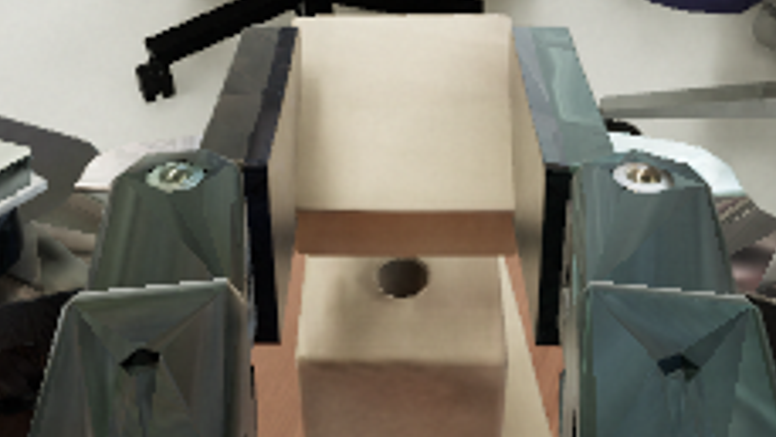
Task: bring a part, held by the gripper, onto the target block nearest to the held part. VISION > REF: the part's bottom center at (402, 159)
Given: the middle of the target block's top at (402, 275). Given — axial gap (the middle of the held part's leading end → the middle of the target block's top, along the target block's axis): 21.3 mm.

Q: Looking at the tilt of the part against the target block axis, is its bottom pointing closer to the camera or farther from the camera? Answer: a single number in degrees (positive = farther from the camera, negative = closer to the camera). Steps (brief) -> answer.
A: Bottom at (402, 159)
10 mm back along its center line: (403, 123)
If it were straight, that would be at (403, 102)
The difference has a component of 16.8 px closer to the camera
At about 4.79 px/mm, that's 16.8 / 4.79 = 3.5 mm
Its top leans asin(3.5 / 10) = 20° that way, so its bottom points farther from the camera
Answer: 20

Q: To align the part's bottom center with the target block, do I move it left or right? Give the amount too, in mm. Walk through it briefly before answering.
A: Bottom at (402, 159), target block at (402, 275)
Gap along the axis ≈ 21.3 mm
Pushed straight on, it lands at (401, 267)
Its miss has a component of 1.1 px left
Scale that way ≈ 6.72 px/mm
Offset = 1.1 / 6.72 = 0.2 mm
Answer: right, 0.2 mm

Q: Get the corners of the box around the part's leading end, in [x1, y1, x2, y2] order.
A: [290, 69, 519, 259]

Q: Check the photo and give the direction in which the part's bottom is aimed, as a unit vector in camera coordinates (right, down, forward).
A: [0.02, 0.56, 0.83]

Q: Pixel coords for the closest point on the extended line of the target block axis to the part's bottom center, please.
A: (403, 167)
